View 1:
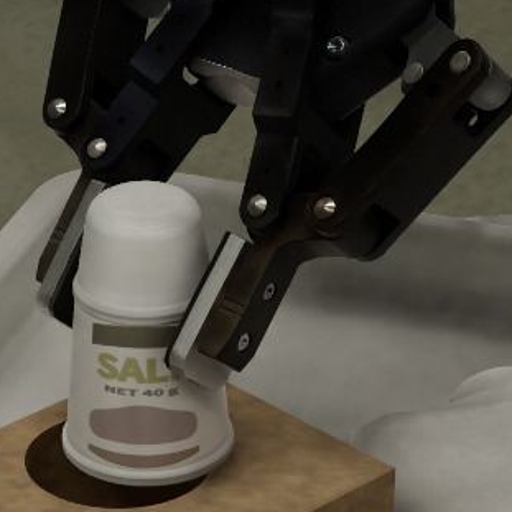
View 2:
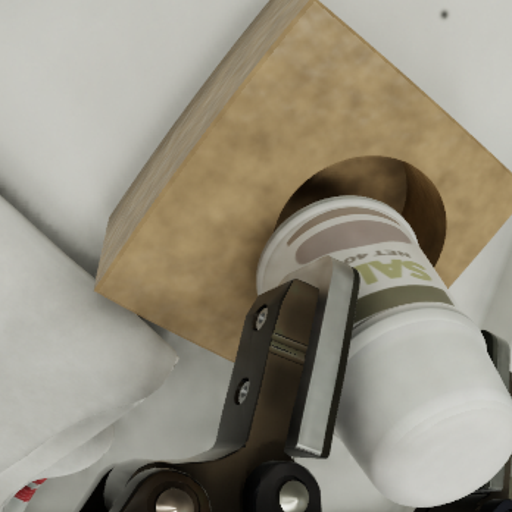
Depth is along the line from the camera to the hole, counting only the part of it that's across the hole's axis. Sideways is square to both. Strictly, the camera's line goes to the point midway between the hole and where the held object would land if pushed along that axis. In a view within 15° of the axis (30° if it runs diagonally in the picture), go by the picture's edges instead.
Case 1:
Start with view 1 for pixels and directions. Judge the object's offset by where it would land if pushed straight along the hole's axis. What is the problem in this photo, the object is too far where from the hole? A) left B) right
B
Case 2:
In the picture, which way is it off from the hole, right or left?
right
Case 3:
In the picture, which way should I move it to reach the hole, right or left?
left
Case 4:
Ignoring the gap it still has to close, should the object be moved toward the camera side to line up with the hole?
Yes
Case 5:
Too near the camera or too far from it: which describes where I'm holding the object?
Too far from it.
